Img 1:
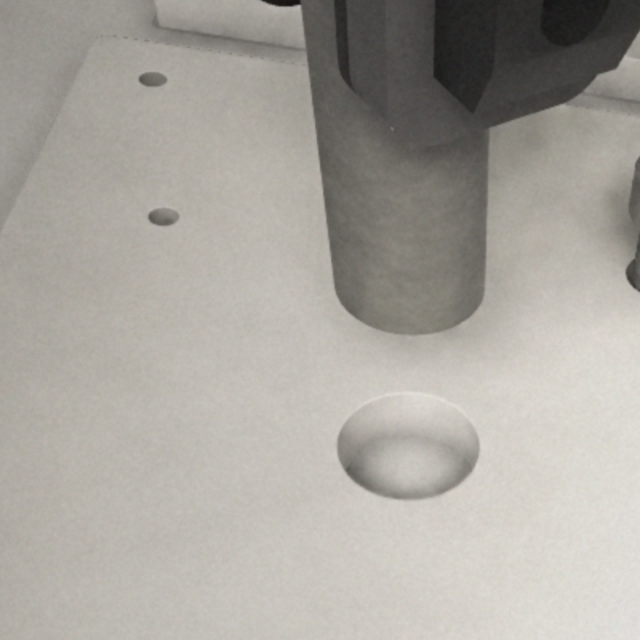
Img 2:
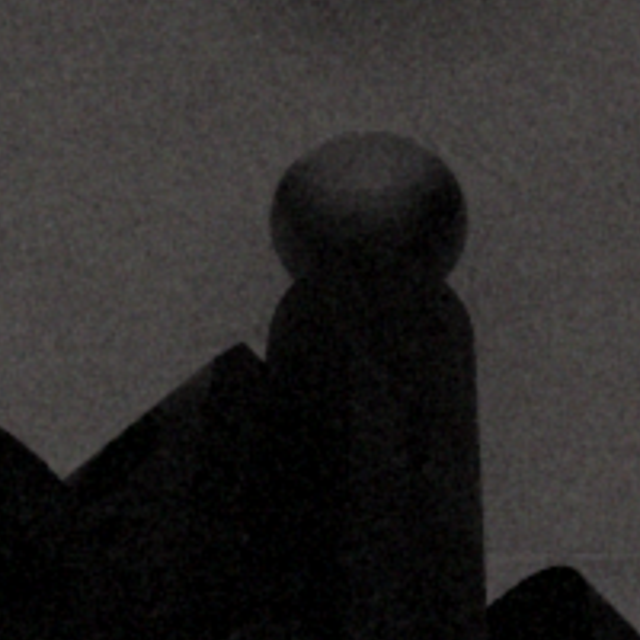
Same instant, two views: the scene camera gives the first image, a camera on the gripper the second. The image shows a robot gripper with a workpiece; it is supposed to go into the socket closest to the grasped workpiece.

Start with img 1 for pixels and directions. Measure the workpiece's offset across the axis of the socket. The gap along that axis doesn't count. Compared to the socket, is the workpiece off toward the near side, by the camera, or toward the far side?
Toward the far side, 1.5 mm.

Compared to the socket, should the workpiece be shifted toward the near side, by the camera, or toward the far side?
Toward the near side, 1.5 mm.

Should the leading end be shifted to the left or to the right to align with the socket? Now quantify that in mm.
Left, 0.6 mm

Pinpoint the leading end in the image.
(411, 285)

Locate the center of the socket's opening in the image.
(409, 444)

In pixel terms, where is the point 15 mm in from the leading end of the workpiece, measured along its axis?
(406, 174)

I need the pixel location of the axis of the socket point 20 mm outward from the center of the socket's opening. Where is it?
(406, 332)

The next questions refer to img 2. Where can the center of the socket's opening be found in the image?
(368, 222)

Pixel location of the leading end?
(371, 343)

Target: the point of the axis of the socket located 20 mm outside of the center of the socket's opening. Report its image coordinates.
(367, 328)

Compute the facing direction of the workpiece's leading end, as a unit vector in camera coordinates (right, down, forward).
[0.05, -0.35, 0.93]

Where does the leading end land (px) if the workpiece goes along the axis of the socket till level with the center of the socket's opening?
(372, 205)

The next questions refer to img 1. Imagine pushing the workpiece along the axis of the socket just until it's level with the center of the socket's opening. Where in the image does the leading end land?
(414, 434)

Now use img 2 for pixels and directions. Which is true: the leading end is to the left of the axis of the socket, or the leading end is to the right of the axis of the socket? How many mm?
Right, 0.3 mm
